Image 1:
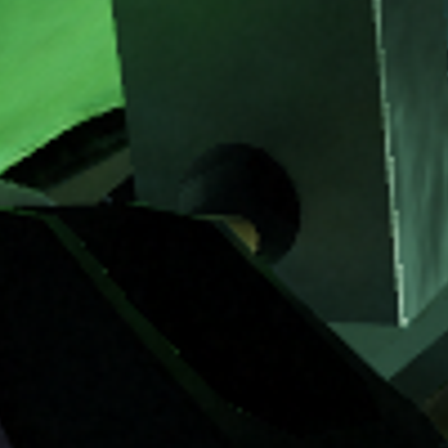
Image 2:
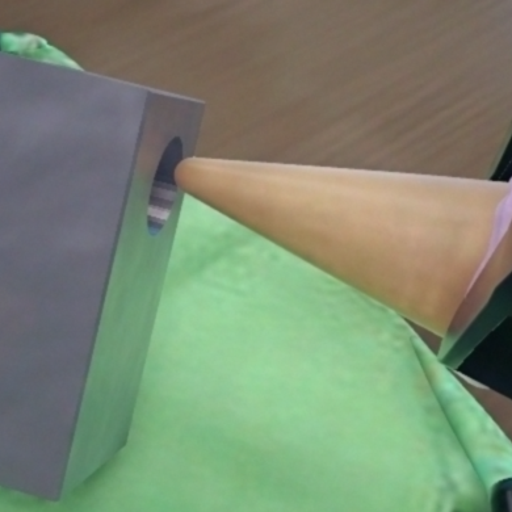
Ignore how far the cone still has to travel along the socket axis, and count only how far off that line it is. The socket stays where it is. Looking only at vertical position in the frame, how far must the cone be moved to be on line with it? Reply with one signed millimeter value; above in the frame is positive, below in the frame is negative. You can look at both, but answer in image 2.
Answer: -3 mm
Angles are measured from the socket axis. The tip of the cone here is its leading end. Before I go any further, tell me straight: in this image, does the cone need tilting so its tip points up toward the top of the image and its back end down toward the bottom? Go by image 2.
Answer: No
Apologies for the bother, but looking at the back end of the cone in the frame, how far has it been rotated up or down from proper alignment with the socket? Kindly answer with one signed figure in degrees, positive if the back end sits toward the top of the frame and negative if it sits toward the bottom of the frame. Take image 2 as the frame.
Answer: -3°
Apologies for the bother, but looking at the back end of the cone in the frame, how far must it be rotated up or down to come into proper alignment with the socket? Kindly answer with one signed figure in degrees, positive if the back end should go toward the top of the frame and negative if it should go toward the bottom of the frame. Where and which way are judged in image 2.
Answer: +3°
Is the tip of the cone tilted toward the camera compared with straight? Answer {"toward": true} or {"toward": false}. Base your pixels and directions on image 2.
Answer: {"toward": true}
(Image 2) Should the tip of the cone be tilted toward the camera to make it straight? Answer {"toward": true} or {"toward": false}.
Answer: {"toward": false}
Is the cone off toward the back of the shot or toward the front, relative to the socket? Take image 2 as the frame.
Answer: Toward the front
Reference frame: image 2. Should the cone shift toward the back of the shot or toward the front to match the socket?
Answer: Toward the back
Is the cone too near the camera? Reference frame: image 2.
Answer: Yes
